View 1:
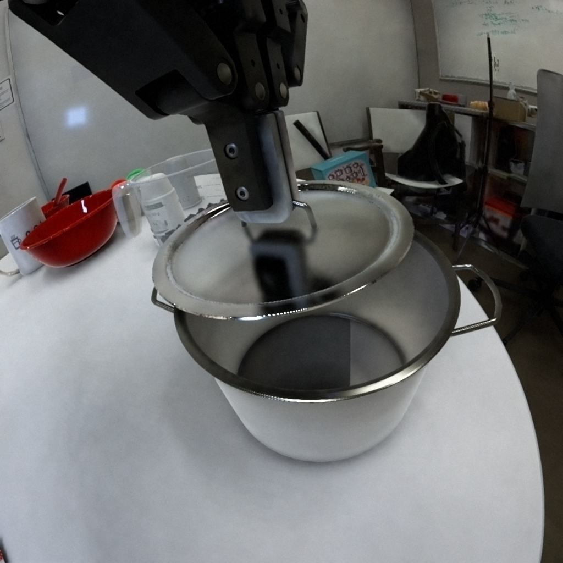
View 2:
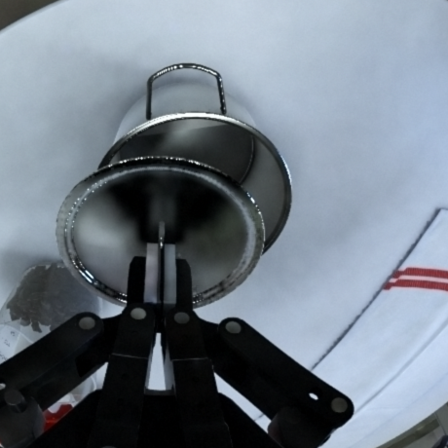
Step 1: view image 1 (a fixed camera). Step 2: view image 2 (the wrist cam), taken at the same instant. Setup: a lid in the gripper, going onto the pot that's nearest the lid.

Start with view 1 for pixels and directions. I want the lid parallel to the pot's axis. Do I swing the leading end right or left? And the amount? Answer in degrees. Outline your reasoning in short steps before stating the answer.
Leading end at (278, 230)
10 mm back along its center line: (272, 207)
If it were straight, that would be at (274, 206)
The difference has a component of 1.5 px left
At about 2.72 px/mm, that's 1.5 / 2.72 = 0.6 mm
Its back end leans asin(0.6 / 10) = 3° that way, so its leading end points right
Answer: Left, 3°
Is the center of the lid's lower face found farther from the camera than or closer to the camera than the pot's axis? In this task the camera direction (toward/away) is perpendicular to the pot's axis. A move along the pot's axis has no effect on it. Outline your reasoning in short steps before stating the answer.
View 1: leading end at (278, 230), pot at (314, 266)
View 2: leading end at (159, 244), pot at (192, 209)
Let g be the gap along the axis, d the offset away from view 1's camera, and s the offset to the right in view 1
s ≈ -11.0 mm
In view 1 it looks 15.0 mm out along the axis: 0.82 g + 0.58 d + 0.04 s = 15.0
In view 2 it looks -17.1 mm across the axis (right is positive): -0.97 d - 0.23 s = -17.1
Solving: g = 4.5 mm, d = 20.2 mm
Answer: Farther
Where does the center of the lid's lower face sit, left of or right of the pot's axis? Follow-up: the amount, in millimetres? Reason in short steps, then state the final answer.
Leading end at (278, 230), pot at (314, 266)
Gap along the axis ≈ 4.7 mm
Pushed straight on, it lands at (279, 241)
Its miss has a component of 30.5 px left
Scale that way ≈ 2.76 px/mm
Offset = 30.5 / 2.76 = 11.1 mm
Answer: Left, 11.1 mm
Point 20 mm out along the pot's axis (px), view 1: (309, 211)
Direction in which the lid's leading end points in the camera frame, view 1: [0.19, 0.78, 0.59]
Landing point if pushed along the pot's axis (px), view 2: (159, 238)
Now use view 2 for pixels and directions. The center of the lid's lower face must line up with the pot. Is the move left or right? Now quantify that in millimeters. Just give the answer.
Right, 15.8 mm
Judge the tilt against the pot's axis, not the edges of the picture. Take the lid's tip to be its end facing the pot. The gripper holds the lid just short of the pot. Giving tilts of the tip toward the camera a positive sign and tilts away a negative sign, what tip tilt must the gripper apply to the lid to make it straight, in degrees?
-3°
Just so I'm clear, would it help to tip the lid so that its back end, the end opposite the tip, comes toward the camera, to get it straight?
Yes
